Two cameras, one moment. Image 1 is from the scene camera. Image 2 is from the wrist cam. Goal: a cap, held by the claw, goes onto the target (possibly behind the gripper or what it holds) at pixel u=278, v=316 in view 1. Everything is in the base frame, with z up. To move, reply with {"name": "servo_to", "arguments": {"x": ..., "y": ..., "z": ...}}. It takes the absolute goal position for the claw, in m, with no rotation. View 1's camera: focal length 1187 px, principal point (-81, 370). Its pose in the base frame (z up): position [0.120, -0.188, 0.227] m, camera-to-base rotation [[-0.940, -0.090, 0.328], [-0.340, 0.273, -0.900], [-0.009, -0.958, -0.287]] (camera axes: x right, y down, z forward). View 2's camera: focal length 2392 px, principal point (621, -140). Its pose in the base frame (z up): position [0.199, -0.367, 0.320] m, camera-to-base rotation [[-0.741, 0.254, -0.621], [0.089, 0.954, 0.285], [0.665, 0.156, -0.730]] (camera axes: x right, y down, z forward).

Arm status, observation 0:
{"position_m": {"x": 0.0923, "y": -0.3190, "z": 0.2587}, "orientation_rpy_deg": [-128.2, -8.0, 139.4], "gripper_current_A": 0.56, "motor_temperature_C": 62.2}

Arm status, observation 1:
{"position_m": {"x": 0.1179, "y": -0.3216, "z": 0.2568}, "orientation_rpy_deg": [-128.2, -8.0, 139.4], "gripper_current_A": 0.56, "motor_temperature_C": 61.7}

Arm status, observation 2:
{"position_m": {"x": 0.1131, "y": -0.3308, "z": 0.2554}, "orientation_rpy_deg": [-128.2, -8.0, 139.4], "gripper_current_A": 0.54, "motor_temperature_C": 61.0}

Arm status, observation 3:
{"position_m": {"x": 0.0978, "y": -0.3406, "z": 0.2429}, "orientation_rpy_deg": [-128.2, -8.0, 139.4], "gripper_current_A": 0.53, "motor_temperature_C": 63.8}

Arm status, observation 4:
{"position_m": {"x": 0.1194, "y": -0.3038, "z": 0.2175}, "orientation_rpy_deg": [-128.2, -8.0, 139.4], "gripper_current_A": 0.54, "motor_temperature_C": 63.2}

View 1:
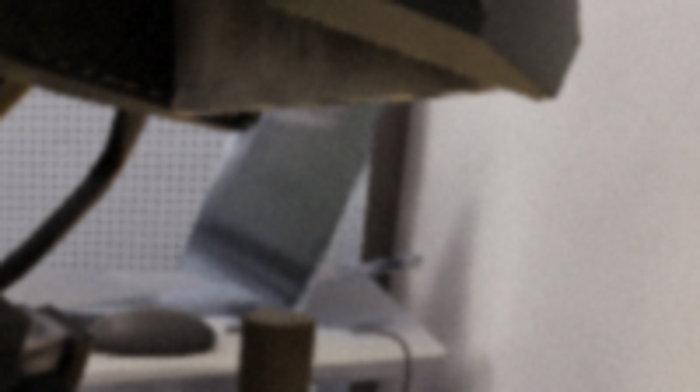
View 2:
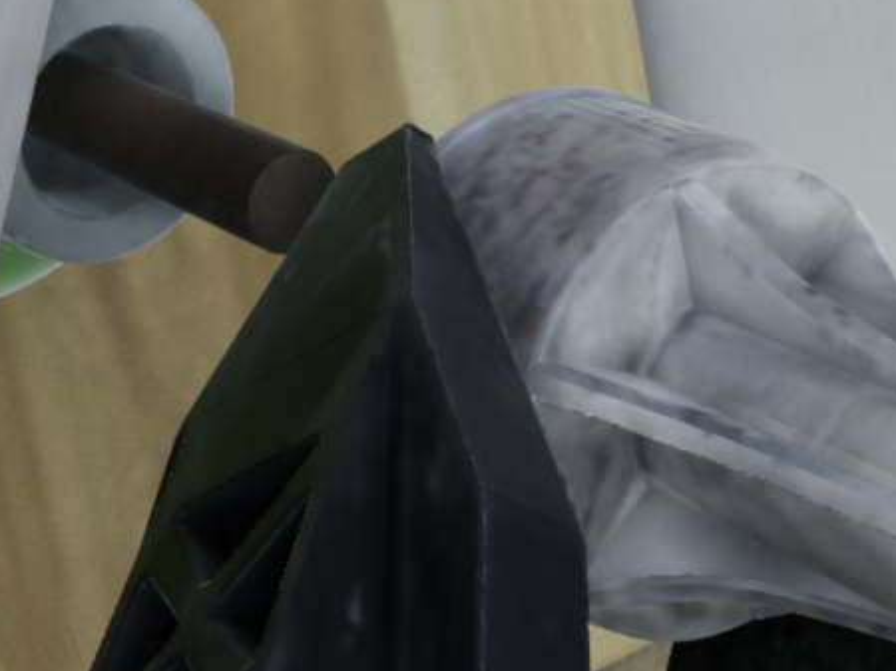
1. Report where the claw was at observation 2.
{"x": 0.1131, "y": -0.3308, "z": 0.2554}
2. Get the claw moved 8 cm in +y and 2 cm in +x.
{"name": "servo_to", "arguments": {"x": 0.1394, "y": -0.2238, "z": 0.2175}}
